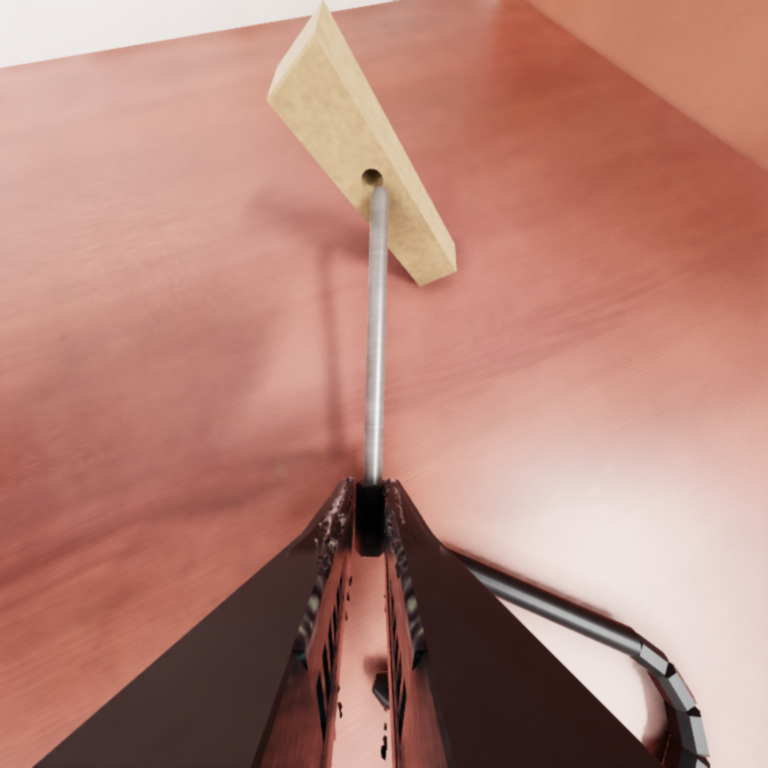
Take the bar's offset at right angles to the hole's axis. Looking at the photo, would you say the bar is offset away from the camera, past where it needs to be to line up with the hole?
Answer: Yes
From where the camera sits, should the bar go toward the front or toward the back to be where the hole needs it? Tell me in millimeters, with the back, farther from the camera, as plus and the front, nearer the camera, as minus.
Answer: -1.3 mm
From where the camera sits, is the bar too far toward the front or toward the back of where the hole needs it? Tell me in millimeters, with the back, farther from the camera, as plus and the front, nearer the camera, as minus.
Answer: +1.3 mm
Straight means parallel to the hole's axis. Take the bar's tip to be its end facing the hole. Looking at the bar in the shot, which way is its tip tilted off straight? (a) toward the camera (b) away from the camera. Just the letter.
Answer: a
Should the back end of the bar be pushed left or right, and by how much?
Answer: Left, 3°
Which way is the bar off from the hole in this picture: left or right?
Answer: right
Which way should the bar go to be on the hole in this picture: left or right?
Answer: left
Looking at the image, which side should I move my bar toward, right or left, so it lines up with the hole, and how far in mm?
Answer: Left, 3.3 mm
